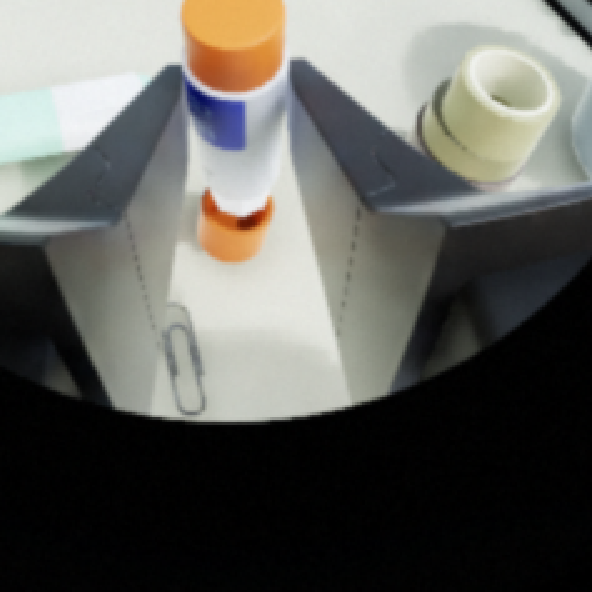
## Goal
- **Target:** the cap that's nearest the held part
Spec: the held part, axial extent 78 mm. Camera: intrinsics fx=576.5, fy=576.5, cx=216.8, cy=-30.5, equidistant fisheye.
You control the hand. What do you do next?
Swing the held part's back end 5° to the right and 13° away from the viewer, pivoting on its bottom. Then guide it straight in.
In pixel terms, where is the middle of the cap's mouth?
[237, 204]
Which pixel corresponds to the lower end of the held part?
[240, 189]
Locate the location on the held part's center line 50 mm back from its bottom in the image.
[236, 95]
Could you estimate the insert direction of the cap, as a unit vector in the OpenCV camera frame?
[-0.09, 0.83, 0.55]
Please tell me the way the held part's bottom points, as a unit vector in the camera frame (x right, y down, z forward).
[0.05, 0.71, 0.71]
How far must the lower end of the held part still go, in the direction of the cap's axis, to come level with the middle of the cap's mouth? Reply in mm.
8.0 mm
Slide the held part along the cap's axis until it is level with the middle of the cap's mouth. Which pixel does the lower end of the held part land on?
[237, 205]
